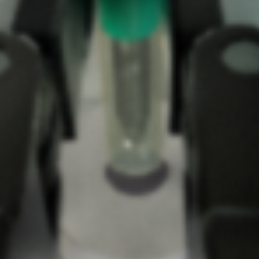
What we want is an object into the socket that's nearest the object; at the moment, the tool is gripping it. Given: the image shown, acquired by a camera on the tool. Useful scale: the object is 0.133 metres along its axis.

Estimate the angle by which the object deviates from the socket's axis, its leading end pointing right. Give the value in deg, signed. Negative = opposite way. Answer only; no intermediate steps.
-2

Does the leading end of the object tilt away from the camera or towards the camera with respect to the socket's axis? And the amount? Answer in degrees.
towards, 5 deg

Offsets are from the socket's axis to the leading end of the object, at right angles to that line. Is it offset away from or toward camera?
Toward
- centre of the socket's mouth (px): (136, 171)
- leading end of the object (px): (135, 167)
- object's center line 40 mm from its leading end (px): (131, 40)
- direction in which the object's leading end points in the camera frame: [0.06, 0.79, 0.62]
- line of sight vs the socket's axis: 33 deg
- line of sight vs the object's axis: 38 deg
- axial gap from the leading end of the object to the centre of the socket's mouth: 5 mm
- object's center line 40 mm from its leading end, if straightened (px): (125, 51)
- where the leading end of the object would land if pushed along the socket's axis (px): (136, 178)
